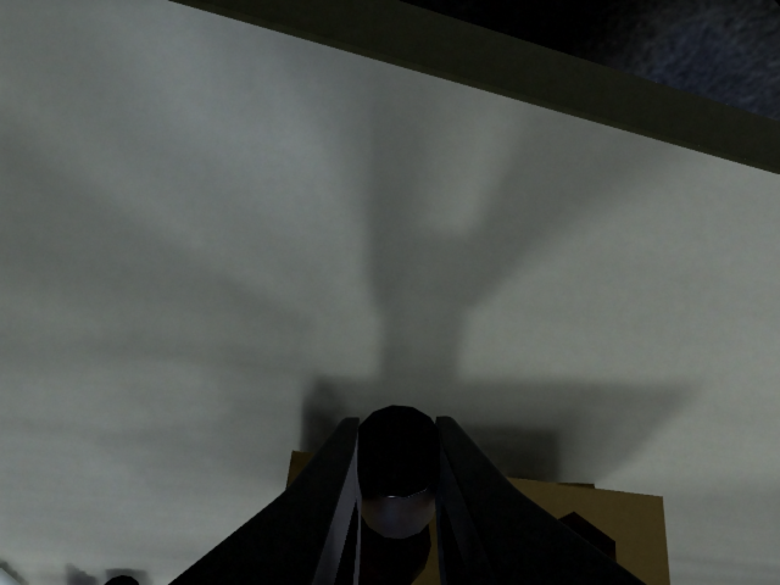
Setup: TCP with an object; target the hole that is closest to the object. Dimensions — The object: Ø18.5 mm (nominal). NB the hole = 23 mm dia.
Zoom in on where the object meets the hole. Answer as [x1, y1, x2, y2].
[230, 305, 510, 585]
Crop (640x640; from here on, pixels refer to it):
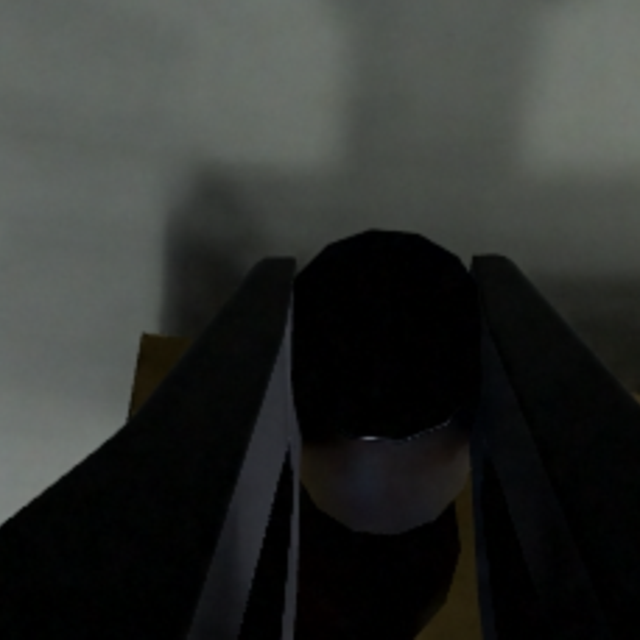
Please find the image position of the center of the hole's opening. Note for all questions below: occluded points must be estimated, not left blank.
(346, 535)
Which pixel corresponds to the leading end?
(382, 438)
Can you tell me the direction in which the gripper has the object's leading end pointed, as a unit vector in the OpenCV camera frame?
[0.01, 0.47, 0.88]
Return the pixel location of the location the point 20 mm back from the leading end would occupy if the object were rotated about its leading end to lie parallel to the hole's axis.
(408, 406)
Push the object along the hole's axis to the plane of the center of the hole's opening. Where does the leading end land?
(380, 441)
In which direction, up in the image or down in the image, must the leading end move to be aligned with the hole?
down
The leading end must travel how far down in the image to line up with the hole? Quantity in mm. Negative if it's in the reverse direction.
9
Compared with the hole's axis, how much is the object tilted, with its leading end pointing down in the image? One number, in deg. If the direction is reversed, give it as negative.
2.2
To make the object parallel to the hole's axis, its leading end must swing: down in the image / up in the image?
up
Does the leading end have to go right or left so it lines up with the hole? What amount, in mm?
3 mm left
